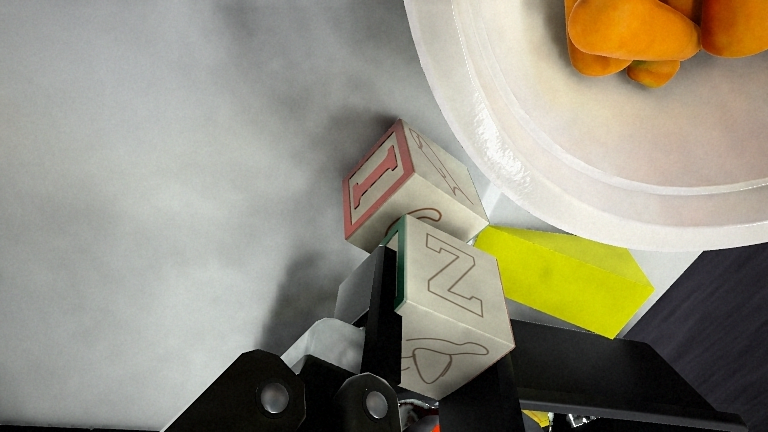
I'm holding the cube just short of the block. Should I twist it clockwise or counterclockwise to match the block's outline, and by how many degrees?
Clockwise, 10 degrees.
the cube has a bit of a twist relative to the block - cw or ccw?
ccw
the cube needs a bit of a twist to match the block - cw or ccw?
cw
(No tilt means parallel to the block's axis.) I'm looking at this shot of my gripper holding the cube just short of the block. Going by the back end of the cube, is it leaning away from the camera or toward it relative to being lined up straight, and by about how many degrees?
Toward the camera, 2°
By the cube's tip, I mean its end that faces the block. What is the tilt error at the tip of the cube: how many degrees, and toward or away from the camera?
2° away from the camera
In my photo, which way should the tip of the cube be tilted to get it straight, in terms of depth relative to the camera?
Toward the camera
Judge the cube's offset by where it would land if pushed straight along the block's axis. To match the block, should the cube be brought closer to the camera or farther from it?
Closer
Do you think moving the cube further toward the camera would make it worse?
No
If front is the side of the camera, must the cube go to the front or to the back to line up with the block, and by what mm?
To the front, 8 mm.
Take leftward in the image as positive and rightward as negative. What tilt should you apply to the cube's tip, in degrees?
7°
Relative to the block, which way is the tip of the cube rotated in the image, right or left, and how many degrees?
Right, 7 degrees
